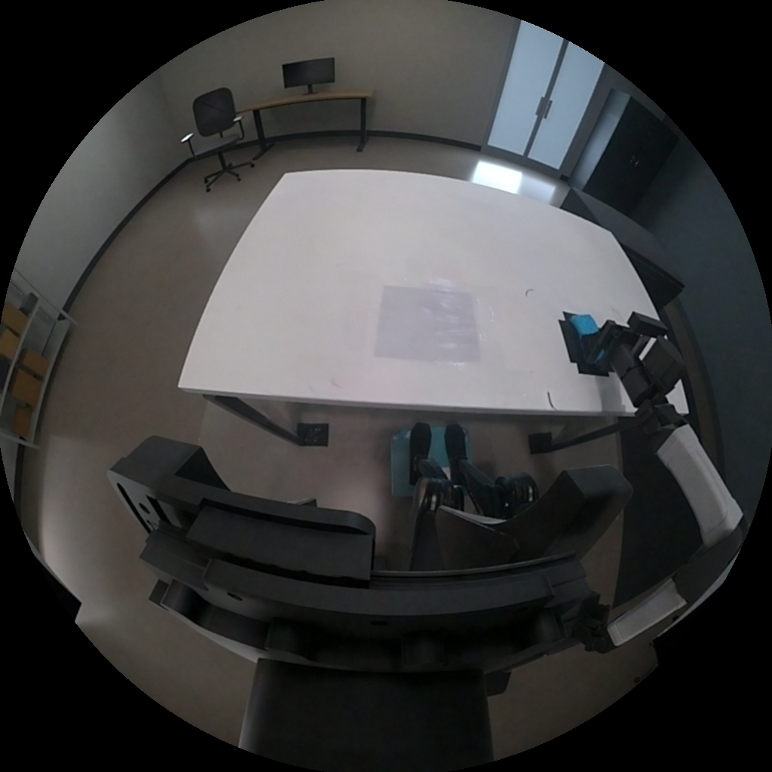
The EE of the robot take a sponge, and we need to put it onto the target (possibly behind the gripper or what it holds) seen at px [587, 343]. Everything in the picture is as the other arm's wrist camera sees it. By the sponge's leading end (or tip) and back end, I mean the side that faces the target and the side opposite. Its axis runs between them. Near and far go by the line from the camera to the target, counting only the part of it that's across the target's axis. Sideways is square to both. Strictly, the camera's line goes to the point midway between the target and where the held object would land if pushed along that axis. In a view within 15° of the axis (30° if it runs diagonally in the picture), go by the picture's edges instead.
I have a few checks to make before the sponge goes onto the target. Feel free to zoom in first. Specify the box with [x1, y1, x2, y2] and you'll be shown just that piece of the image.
[520, 290, 640, 410]
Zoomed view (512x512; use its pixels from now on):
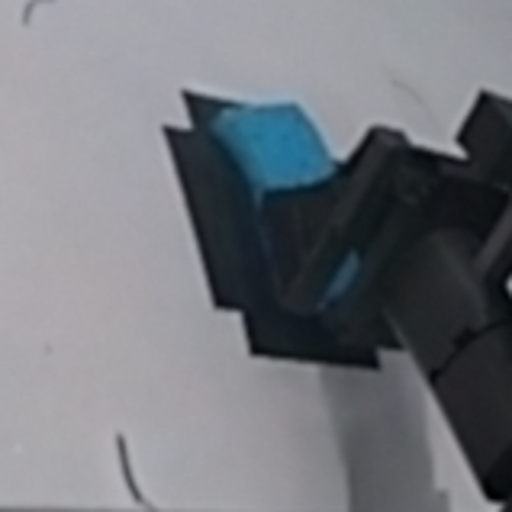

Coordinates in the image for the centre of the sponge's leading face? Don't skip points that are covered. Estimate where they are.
(289, 211)

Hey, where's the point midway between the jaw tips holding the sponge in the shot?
(299, 205)

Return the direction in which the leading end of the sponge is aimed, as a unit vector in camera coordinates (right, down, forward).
[-0.06, 0.36, 0.93]

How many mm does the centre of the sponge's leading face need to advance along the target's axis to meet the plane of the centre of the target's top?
2.1 mm

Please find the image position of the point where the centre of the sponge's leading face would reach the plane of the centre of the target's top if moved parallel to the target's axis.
(287, 213)

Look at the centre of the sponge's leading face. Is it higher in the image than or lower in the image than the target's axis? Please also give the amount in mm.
6.1 mm higher

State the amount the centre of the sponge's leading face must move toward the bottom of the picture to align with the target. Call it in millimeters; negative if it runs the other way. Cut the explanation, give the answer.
6.1

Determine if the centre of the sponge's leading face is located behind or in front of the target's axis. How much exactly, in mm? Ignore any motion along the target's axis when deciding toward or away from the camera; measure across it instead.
Hard to tell from this view: probably between 3.0 mm in front and 11.0 mm behind. I'd look again from closer, or from another side.

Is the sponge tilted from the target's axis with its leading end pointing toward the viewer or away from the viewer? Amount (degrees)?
0 degrees
